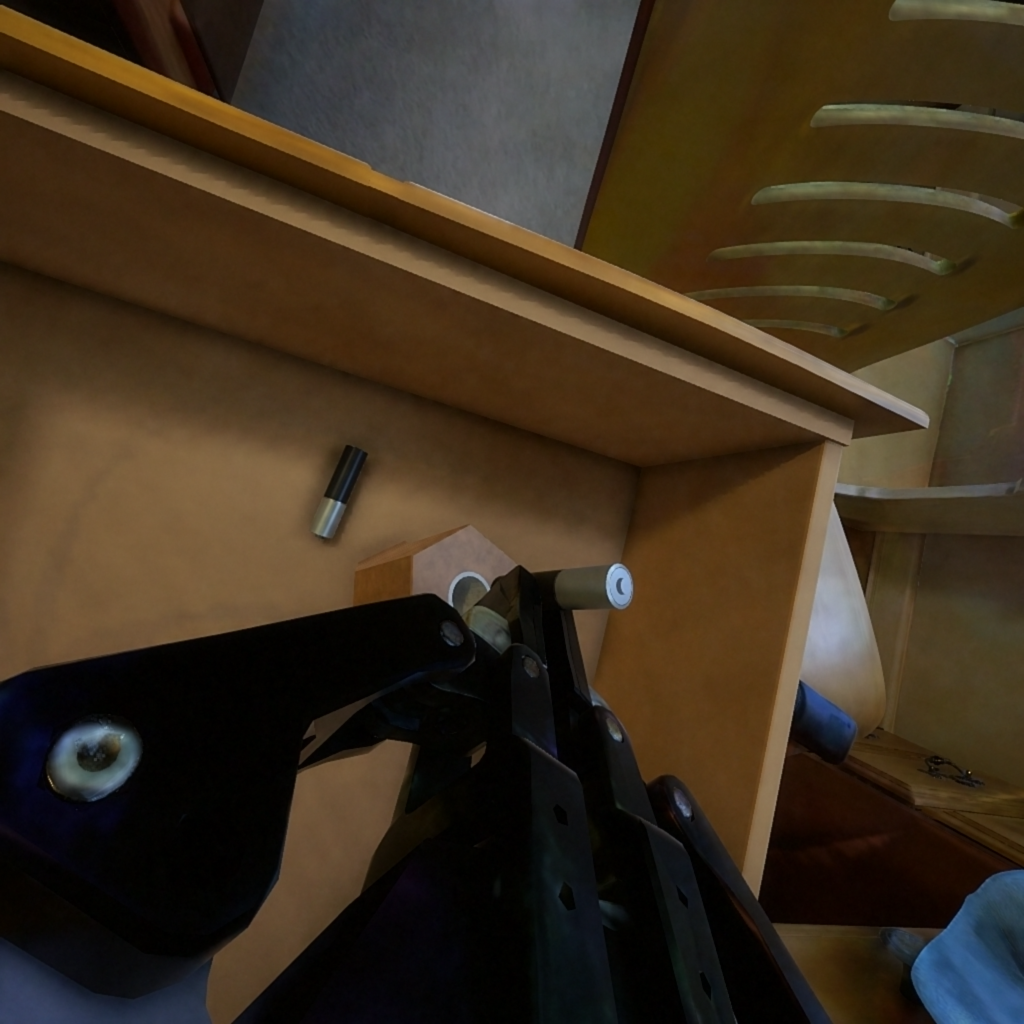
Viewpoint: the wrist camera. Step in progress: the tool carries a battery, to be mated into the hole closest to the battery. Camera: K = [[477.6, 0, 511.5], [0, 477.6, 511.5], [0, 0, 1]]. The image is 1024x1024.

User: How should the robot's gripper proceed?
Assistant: Tilt the battery's tail end 3 deg up in the image, pivoting on its leading end. Shift the battery 5.9 mm away from the camera. Then push it straight in.
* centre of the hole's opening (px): (471, 599)
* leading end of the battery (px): (502, 593)
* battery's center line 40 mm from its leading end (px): (612, 587)
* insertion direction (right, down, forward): [-0.66, 0.21, 0.72]
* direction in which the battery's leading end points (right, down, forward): [-0.67, 0.16, 0.73]
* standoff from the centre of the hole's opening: 23.5 mm
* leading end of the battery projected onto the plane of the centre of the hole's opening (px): (456, 599)
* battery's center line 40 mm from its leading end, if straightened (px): (609, 578)
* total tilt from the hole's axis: 3 deg
